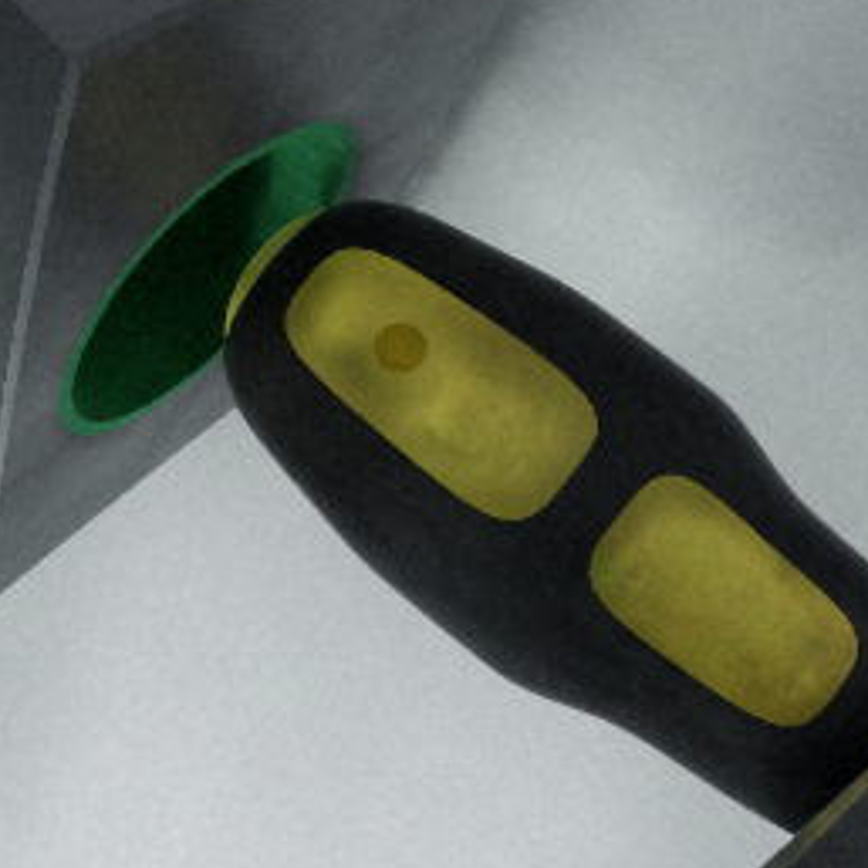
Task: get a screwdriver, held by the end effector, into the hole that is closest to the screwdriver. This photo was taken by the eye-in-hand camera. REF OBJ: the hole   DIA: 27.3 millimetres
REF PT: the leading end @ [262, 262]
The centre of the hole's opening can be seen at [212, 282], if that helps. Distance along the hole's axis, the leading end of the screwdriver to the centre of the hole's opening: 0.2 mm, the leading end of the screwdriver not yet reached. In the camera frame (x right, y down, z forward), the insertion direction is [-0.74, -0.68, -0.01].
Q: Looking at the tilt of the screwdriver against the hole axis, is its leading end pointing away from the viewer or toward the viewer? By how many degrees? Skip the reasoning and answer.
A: Away, 1 deg
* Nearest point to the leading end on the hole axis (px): [214, 283]
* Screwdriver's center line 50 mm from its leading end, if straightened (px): [751, 714]
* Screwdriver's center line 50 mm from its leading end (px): [789, 672]

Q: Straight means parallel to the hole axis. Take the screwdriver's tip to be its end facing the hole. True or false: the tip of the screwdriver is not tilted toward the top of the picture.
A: True

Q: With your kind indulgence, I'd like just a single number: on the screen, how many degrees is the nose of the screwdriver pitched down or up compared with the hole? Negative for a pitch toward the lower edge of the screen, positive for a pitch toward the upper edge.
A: -5°
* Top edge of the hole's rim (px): [344, 144]
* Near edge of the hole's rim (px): [160, 236]
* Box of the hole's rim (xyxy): [72, 135, 344, 422]
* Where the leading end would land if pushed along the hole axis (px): [260, 260]

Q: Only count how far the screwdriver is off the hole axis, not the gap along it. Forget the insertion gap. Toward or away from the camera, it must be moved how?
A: Toward the camera
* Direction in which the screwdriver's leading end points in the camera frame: [-0.79, -0.61, 0.00]
